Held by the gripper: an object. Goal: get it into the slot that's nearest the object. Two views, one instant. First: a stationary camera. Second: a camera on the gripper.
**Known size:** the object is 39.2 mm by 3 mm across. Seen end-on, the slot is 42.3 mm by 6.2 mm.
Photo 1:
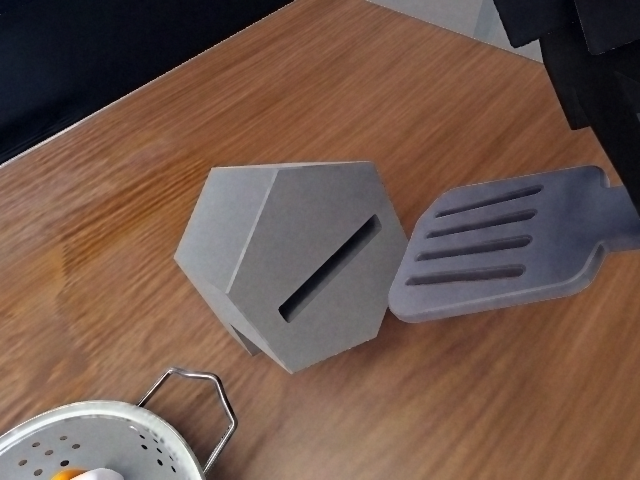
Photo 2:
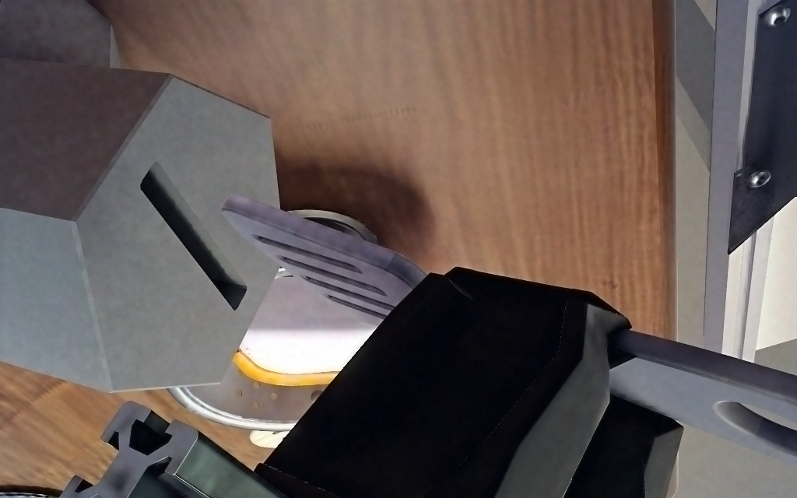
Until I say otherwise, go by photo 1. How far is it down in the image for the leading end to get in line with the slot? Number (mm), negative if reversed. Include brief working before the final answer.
Leading end at (406, 253), slot at (334, 265)
Gap along the axis ≈ 22.8 mm
Pushed straight in, it lands at (346, 239)
Its miss has a component of 28.5 px up in the image
Scale that way ≈ 3.43 px/mm
Offset = 28.5 / 3.43 = 8.3 mm
Final answer: 8.3
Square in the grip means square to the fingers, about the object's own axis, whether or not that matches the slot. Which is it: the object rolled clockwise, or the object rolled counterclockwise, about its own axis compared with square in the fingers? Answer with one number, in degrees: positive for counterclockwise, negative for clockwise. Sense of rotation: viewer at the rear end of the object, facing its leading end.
6
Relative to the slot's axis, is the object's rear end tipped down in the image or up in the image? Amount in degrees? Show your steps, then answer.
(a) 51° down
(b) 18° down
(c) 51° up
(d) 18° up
Leading end at (406, 253)
30 mm back along its center line: (535, 231)
If it were straight, that would be at (534, 282)
The difference has a component of 49.7 px up in the image
At about 5.48 px/mm, that's 49.7 / 5.48 = 9.1 mm
Its rear end leans asin(9.1 / 30) = 18° that way, so its leading end points down in the image
Final answer: d
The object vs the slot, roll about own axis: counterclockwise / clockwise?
counterclockwise
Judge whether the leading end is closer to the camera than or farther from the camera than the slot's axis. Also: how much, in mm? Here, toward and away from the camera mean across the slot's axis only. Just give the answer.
farther, 1.7 mm
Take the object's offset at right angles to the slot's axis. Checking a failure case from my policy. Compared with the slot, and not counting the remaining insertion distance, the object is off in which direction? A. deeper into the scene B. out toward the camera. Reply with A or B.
A
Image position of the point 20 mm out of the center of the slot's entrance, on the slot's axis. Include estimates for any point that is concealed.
(384, 282)
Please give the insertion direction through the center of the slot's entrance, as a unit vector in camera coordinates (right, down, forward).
[-0.59, -0.15, 0.79]
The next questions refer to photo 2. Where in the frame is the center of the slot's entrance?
(199, 242)
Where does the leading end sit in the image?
(275, 253)
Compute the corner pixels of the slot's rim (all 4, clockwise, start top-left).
(155, 159), (248, 288), (235, 312), (138, 186)
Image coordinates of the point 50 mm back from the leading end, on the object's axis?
(506, 329)
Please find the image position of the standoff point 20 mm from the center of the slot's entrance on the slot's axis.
(286, 259)
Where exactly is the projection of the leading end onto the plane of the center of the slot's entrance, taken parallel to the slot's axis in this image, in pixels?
(172, 234)
